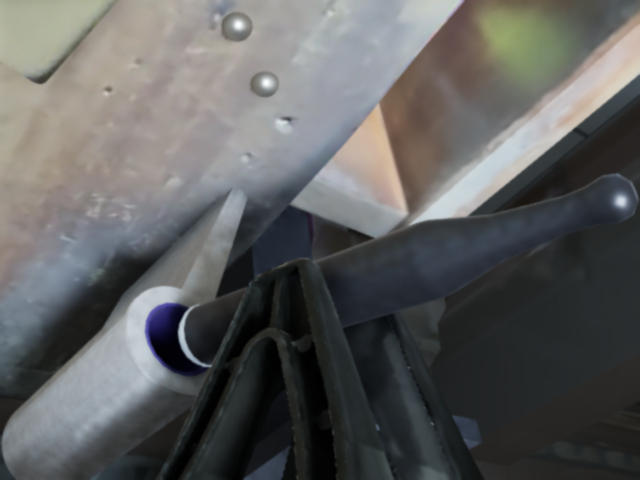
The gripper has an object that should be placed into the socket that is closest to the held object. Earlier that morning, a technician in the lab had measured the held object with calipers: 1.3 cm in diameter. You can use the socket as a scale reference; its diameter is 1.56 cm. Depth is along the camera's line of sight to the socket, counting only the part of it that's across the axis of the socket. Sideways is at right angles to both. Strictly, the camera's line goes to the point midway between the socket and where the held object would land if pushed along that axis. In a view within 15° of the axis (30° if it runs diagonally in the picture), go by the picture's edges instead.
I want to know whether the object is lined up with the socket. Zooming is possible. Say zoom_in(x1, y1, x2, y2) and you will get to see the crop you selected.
zoom_in(80, 140, 400, 460)
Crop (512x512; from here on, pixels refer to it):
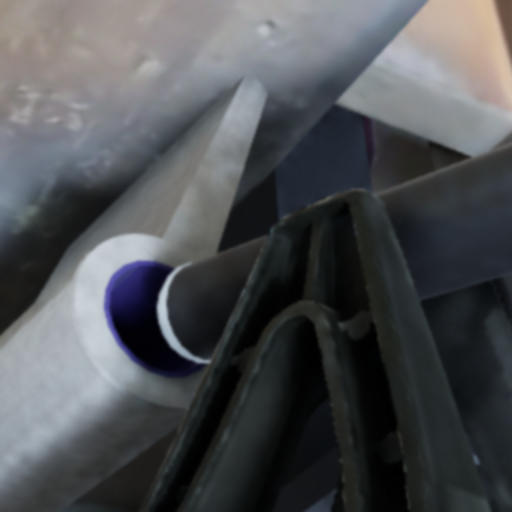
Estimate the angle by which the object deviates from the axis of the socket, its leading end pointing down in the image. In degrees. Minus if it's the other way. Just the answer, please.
-14
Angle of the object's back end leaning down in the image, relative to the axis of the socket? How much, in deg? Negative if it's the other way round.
14
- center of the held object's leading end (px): [187, 317]
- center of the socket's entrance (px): [161, 317]
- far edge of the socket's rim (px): [195, 290]
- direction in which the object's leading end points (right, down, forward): [-0.75, 0.30, 0.58]
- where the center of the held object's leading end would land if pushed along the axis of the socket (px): [169, 332]
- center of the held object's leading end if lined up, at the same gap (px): [180, 302]
